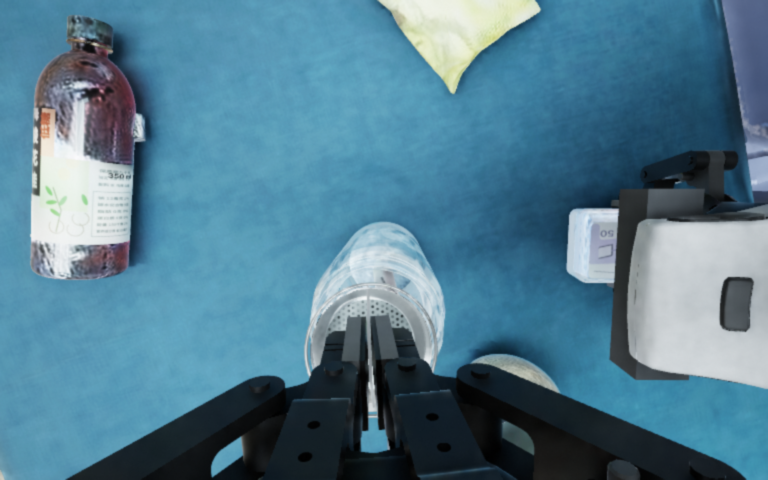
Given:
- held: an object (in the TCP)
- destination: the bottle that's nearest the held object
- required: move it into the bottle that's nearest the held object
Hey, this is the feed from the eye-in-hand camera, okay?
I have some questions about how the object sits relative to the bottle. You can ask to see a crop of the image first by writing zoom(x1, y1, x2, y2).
zoom(300, 170, 560, 430)
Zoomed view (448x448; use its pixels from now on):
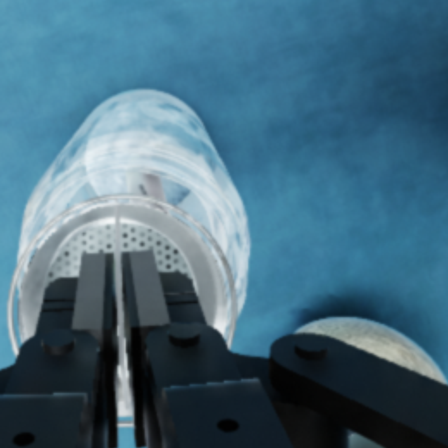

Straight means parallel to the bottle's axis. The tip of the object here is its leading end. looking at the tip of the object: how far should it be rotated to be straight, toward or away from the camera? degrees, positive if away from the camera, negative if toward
-11°

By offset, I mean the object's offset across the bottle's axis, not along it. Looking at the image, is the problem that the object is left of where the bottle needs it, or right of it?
It's left of it.

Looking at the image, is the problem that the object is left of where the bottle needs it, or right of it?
It's left of it.

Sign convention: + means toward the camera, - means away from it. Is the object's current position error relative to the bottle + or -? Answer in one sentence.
The error is -.

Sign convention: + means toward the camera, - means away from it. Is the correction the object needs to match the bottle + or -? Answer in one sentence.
The correction is +.
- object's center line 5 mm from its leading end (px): (121, 302)
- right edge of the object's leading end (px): (210, 307)
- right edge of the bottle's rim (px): (237, 286)
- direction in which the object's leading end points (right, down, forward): [-0.10, 0.07, 0.99]
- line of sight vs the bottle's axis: 18 degrees
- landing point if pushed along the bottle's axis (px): (122, 281)
